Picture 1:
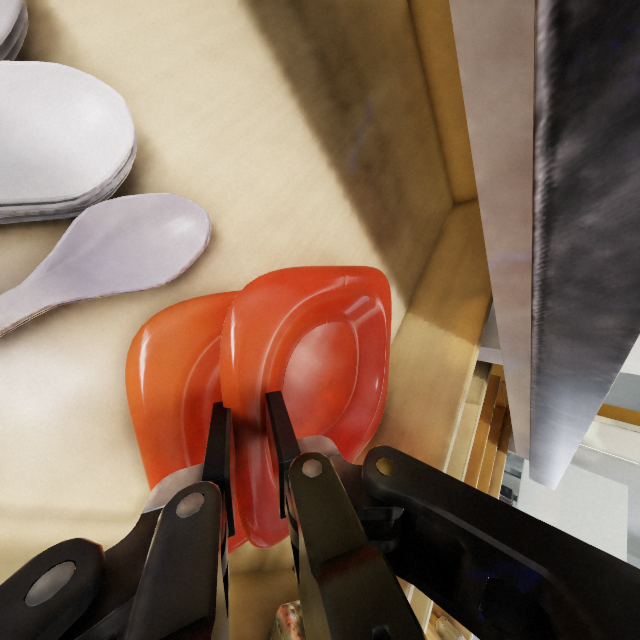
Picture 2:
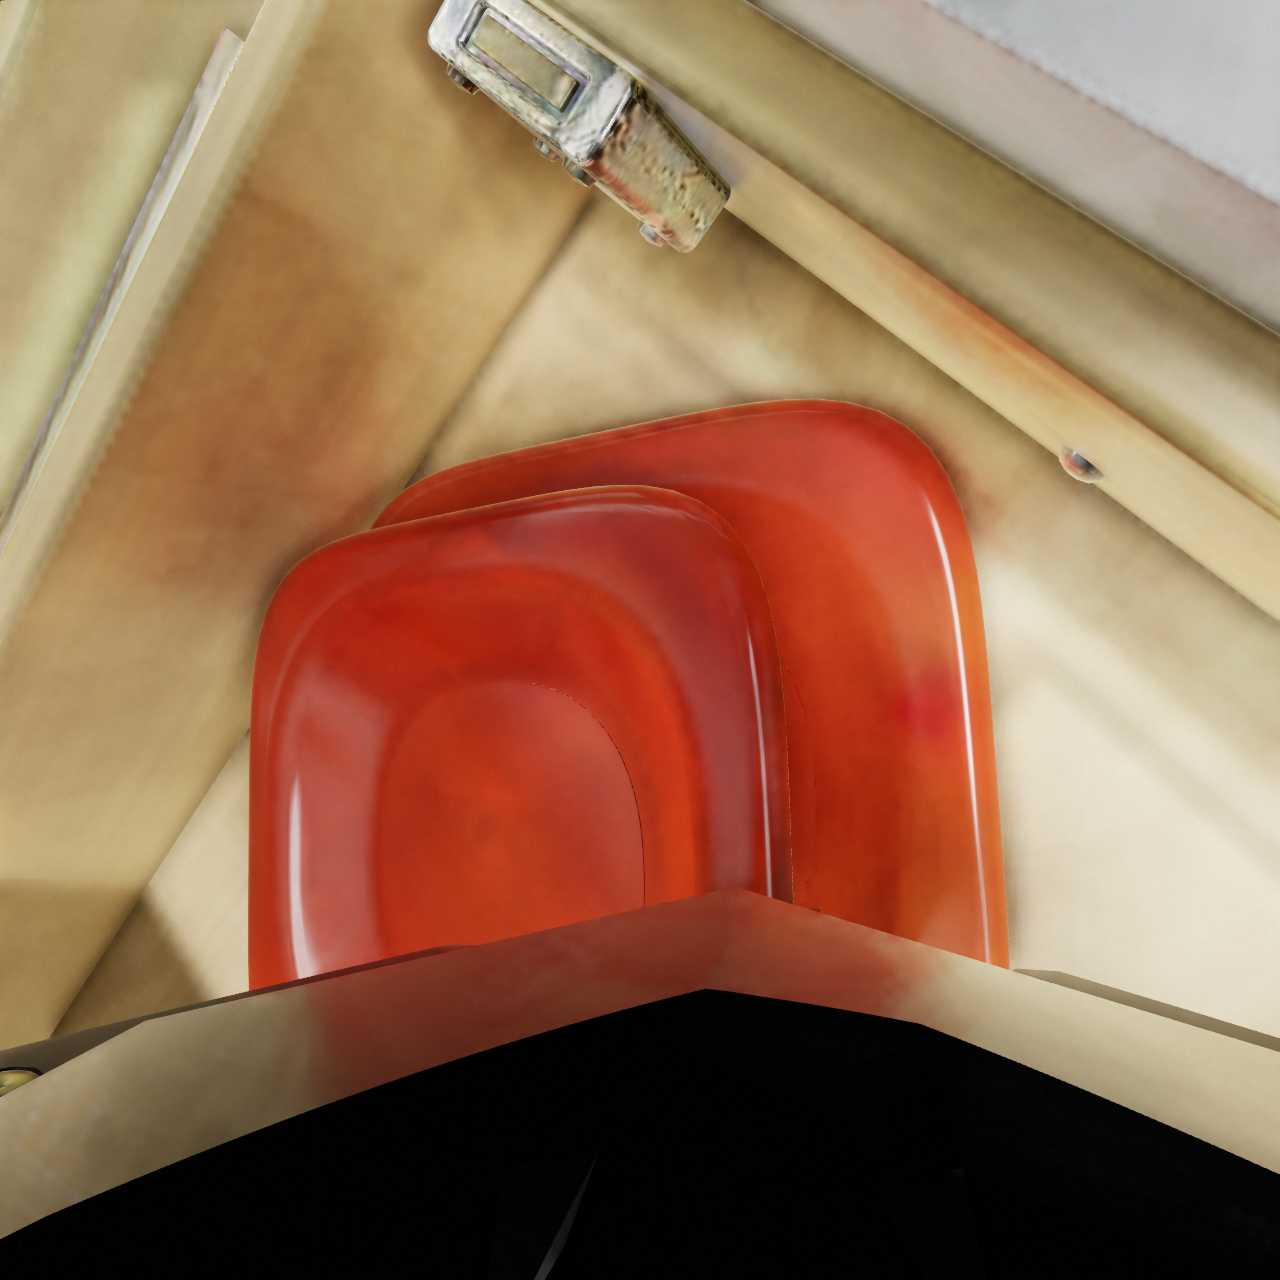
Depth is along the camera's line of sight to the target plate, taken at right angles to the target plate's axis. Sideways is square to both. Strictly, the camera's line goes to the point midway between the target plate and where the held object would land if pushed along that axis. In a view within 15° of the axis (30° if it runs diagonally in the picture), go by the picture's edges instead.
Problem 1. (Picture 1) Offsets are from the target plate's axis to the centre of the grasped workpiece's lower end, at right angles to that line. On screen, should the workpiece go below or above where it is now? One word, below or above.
below
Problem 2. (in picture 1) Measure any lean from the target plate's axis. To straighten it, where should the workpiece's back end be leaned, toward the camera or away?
It should be leaned toward the camera.
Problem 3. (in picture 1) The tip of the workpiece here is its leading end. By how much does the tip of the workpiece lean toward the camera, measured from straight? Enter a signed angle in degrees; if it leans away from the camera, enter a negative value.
7°
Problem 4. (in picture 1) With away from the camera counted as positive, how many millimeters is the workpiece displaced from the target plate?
6.7 mm
